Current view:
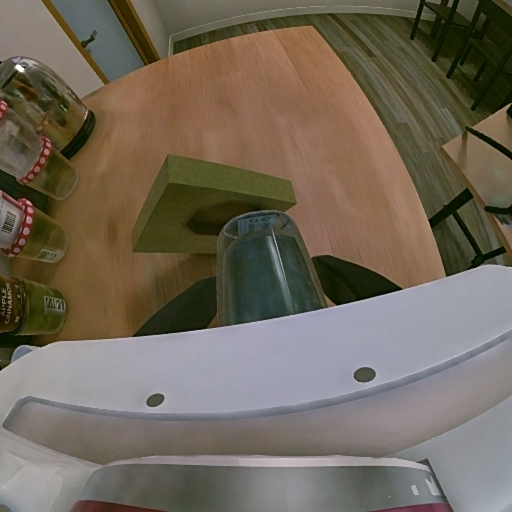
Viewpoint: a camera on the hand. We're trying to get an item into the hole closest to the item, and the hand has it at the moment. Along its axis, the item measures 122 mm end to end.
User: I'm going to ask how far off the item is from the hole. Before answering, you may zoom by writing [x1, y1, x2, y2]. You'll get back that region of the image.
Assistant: [140, 110, 370, 340]
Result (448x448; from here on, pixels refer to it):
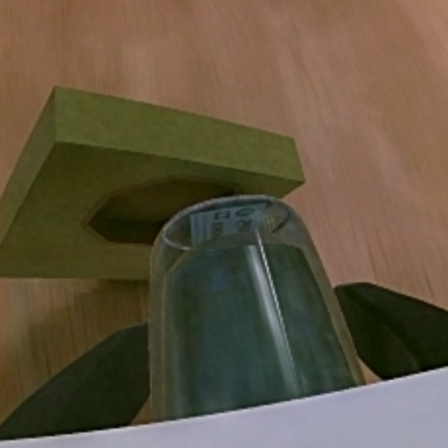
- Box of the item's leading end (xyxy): [158, 193, 290, 247]
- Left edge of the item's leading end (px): x=159, y=235
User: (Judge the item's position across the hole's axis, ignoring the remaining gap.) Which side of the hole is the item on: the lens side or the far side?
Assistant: the lens side
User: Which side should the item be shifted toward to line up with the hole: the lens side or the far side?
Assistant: the far side
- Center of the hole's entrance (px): x=165, y=216
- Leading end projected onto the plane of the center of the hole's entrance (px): x=219, y=193
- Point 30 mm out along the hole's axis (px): x=177, y=290
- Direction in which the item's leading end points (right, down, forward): [-0.19, -0.95, 0.25]
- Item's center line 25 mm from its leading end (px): x=238, y=290
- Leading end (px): x=225, y=223
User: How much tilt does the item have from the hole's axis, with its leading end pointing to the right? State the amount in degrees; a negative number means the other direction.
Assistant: -0.3
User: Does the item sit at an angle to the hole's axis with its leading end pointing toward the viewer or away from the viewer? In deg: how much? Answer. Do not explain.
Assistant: 0.5 deg toward
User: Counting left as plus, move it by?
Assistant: 21 mm
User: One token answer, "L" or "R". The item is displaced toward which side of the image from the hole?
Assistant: R
